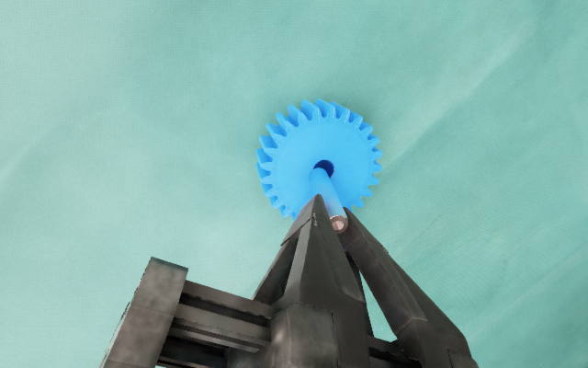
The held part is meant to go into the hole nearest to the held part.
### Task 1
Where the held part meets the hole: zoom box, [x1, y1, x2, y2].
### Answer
[280, 140, 380, 240]
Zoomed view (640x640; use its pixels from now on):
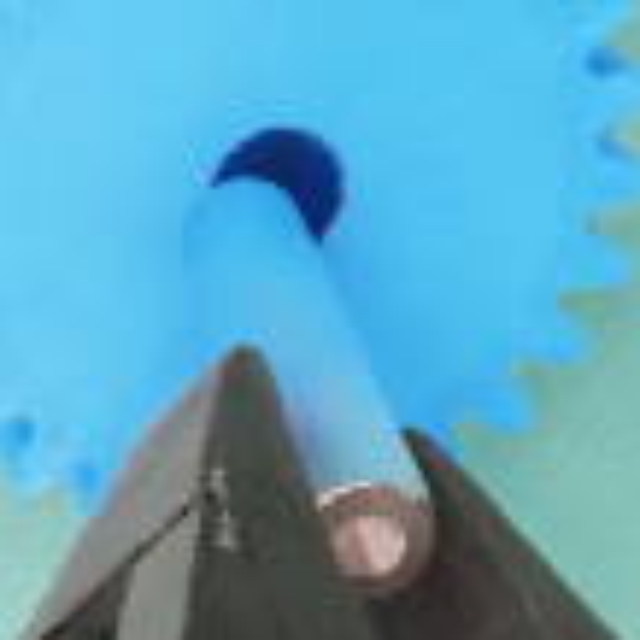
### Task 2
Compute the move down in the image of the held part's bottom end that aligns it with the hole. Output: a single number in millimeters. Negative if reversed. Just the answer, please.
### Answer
-0.9
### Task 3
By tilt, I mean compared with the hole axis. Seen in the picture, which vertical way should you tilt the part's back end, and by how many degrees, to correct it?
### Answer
Up, 7°
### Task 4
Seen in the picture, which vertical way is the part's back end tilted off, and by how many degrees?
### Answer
Down, 7°
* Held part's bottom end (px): [239, 231]
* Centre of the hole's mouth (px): [279, 196]
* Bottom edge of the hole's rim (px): [276, 260]
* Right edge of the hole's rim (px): [344, 192]
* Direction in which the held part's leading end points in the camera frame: [-0.13, -0.50, 0.86]
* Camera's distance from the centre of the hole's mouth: 20.9 cm
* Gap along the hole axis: 6.2 mm
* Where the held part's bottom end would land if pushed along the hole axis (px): [222, 209]
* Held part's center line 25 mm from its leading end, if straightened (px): [318, 335]
